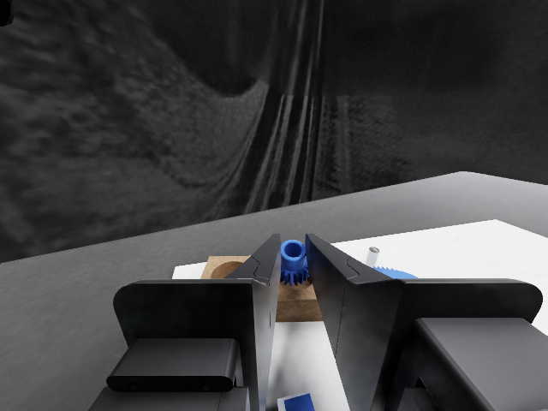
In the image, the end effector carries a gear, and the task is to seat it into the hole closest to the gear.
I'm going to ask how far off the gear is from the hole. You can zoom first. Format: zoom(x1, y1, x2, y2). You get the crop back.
zoom(240, 220, 340, 320)
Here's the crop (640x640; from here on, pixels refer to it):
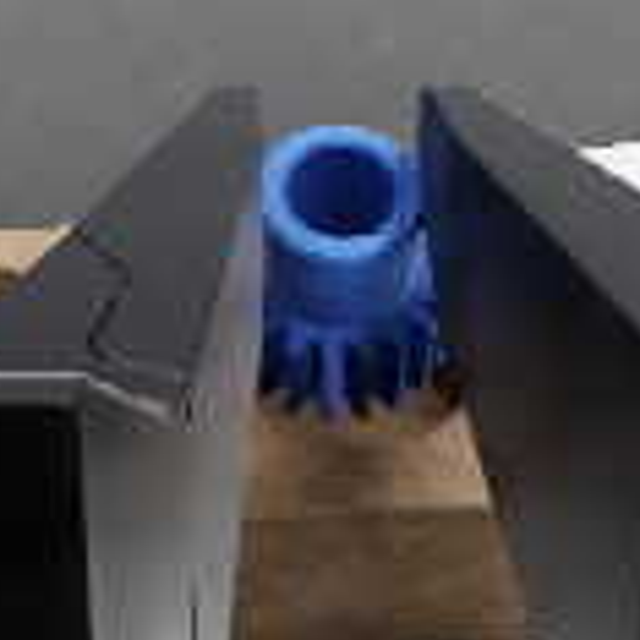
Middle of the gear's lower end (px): x=331, y=318
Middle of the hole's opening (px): x=348, y=344
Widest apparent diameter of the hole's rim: 255 px
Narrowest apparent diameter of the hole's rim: 182 px
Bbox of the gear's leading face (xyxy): [220, 225, 443, 424]
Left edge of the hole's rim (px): x=224, y=328
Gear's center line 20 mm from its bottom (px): x=341, y=193
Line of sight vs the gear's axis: 33°
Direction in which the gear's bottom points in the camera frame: [0.02, 0.78, 0.62]
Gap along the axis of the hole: 2.9 mm
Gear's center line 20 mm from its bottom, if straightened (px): x=345, y=154
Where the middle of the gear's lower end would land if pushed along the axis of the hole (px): x=329, y=340

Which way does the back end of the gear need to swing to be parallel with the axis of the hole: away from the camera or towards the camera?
Away

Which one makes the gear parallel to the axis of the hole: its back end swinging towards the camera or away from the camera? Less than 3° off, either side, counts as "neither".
Away

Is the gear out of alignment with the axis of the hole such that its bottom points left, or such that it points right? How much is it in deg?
0°

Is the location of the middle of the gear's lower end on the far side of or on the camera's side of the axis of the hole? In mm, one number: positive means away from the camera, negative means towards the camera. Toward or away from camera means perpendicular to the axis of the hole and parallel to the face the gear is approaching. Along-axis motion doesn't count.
0.3
